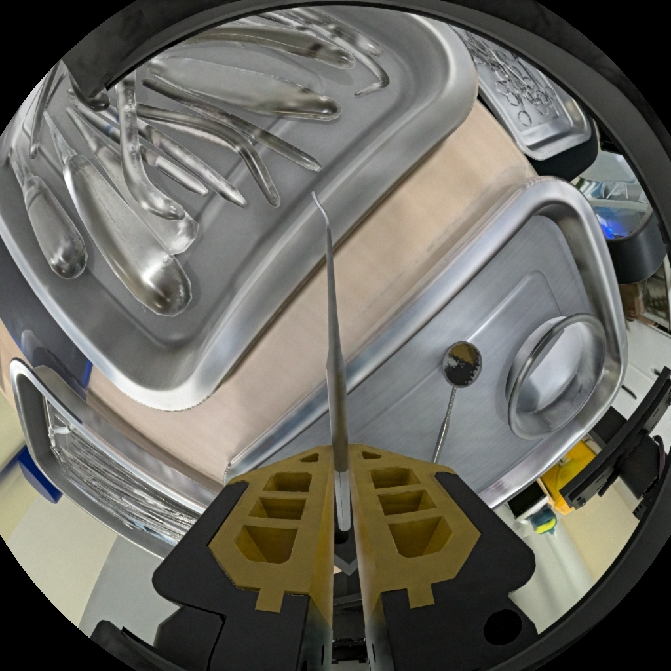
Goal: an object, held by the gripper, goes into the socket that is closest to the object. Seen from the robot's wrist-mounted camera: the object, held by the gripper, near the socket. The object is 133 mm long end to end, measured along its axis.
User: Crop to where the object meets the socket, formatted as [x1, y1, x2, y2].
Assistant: [310, 470, 410, 570]
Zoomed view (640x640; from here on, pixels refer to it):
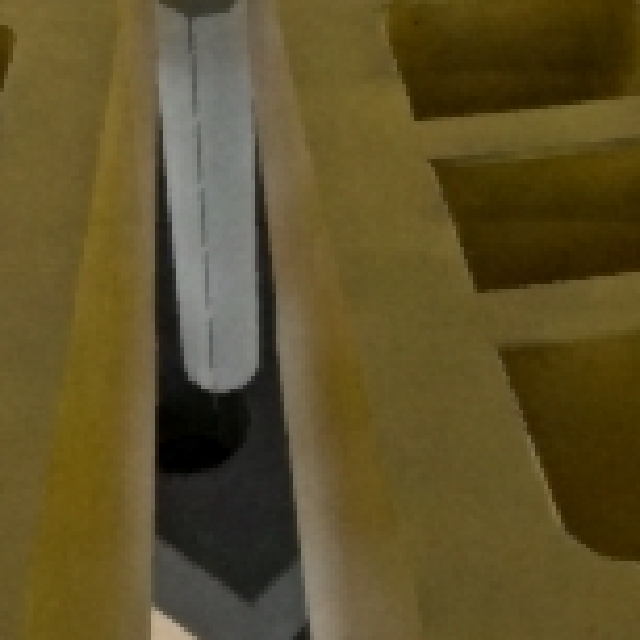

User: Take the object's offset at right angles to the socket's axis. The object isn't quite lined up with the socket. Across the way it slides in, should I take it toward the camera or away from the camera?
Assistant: away

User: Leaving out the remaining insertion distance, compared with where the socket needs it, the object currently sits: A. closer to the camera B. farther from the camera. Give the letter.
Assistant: A

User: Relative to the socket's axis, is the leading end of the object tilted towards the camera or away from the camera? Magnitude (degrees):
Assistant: Away, 0.3°
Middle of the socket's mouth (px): (184, 419)
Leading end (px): (221, 364)
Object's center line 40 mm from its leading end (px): (204, 65)
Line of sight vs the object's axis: 27.0°
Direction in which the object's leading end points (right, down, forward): [0.05, 0.92, 0.38]
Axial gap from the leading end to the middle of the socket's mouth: 13.6 mm
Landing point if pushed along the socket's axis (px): (223, 435)
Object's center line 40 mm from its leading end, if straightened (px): (211, 62)
